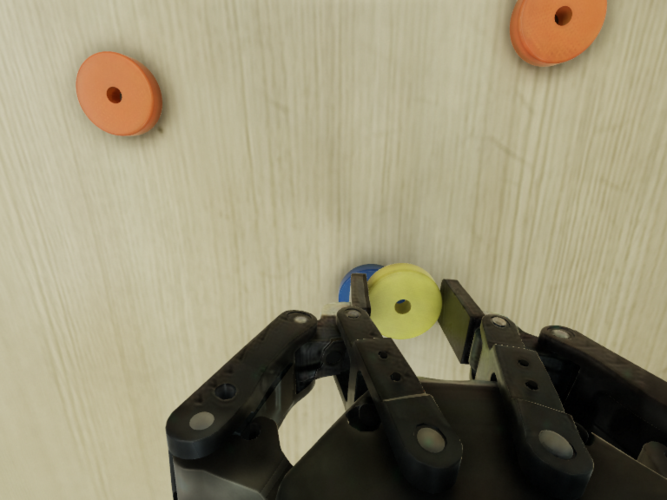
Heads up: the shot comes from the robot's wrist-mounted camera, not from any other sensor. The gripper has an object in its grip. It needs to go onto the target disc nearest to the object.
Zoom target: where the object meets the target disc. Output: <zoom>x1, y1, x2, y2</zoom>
<zoom>290, 150, 520, 380</zoom>
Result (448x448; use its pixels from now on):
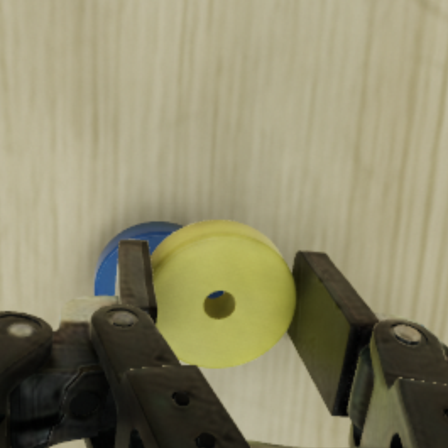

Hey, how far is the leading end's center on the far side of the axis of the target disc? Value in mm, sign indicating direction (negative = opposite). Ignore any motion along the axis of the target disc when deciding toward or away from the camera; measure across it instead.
-9.0

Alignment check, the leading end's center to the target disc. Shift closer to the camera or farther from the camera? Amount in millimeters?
9.0 mm farther

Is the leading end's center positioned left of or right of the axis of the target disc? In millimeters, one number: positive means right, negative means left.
14.5

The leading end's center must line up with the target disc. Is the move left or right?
Left
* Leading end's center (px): x=213, y=285
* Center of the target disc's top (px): x=159, y=292
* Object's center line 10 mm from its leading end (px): x=220, y=304
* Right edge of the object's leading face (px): x=285, y=268
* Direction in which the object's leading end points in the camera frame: [0.01, -0.34, 0.94]
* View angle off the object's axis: 29°
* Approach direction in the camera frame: [0.03, -0.32, 0.95]
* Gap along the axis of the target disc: 20.0 mm
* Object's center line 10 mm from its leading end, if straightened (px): x=219, y=303
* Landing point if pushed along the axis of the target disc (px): x=202, y=253
